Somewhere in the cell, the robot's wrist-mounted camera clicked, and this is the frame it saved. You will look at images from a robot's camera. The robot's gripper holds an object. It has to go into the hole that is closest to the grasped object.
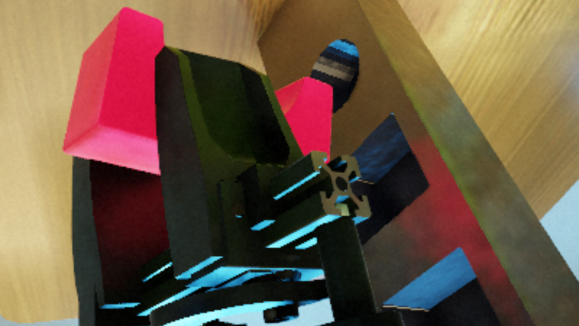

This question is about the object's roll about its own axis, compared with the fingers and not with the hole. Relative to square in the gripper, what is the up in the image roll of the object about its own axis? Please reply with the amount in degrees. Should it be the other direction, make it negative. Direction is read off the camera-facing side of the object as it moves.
-15

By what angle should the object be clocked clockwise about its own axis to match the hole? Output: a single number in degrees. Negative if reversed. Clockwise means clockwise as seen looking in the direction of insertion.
-29

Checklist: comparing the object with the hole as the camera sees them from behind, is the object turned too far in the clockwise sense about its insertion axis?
Yes

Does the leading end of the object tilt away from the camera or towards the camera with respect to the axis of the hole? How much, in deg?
1 degree away

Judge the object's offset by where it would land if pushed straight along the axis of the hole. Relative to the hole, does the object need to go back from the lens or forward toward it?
Back from the lens, 1.5 mm.

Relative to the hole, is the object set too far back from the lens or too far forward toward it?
Too far forward toward the lens, 1.5 mm.

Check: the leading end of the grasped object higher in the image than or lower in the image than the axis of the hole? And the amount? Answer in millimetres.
3.7 mm higher

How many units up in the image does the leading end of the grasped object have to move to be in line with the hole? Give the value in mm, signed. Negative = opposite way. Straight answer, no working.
-3.7

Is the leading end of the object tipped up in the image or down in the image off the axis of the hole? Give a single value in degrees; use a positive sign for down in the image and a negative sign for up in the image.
1

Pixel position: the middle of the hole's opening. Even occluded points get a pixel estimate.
[375, 179]

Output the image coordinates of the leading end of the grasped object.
[297, 145]

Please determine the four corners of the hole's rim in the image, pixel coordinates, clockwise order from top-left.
[392, 111], [430, 186], [359, 248], [332, 174]

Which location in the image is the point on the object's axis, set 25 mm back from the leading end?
[219, 122]

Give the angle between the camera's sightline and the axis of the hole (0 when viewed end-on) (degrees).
48

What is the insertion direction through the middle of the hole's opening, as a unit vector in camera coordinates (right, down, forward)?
[0.84, 0.23, 0.48]

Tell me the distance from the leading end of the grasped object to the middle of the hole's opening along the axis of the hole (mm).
32.4

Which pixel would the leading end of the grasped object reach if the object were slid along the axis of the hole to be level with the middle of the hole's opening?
[382, 168]
